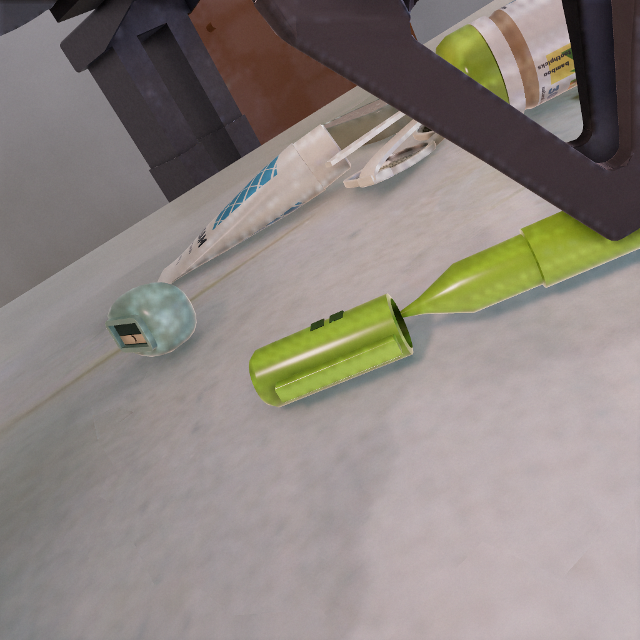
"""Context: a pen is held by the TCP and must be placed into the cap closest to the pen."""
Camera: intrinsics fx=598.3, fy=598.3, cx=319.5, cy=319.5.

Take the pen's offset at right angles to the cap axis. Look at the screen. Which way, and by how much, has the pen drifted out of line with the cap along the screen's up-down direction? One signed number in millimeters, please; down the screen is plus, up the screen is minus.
-1.8 mm

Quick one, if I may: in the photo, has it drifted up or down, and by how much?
Up, 1.8 mm
